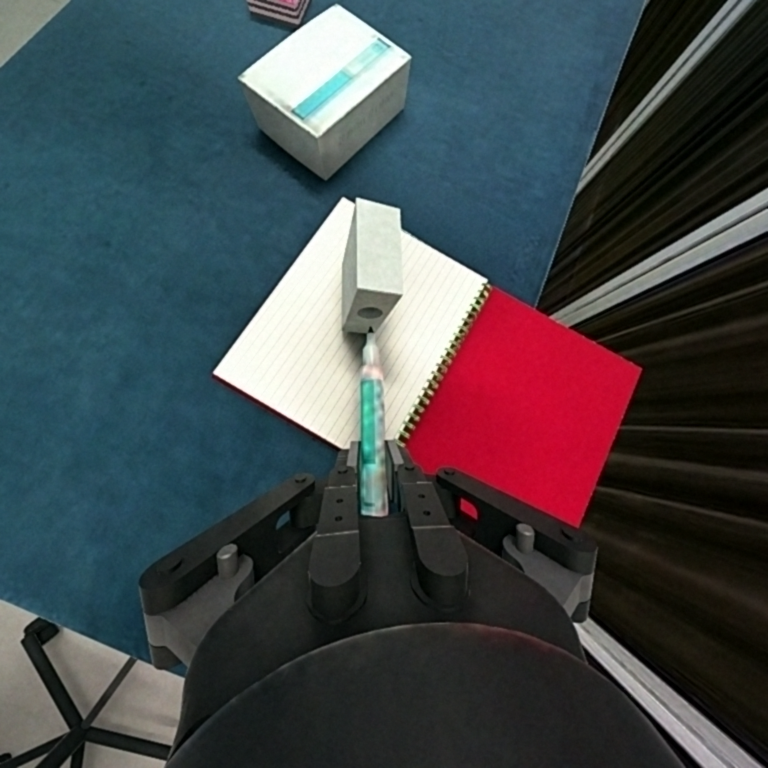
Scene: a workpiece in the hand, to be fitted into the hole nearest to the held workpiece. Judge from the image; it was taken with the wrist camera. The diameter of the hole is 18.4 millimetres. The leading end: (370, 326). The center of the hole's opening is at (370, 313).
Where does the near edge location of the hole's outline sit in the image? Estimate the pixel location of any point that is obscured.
(369, 307)

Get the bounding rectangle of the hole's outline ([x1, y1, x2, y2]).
[357, 307, 382, 318]

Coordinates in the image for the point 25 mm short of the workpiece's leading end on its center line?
(371, 358)

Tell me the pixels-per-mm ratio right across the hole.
1.4

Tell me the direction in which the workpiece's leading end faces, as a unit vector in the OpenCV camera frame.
[-0.03, -0.98, 0.21]

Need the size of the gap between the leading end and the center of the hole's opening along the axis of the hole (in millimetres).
6.9

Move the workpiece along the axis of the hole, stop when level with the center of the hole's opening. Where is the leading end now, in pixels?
(370, 318)

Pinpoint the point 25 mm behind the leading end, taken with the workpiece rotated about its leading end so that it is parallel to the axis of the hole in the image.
(371, 359)

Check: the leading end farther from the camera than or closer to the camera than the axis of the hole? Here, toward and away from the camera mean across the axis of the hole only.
Farther

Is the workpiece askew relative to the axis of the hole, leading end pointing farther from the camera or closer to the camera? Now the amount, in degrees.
3° farther
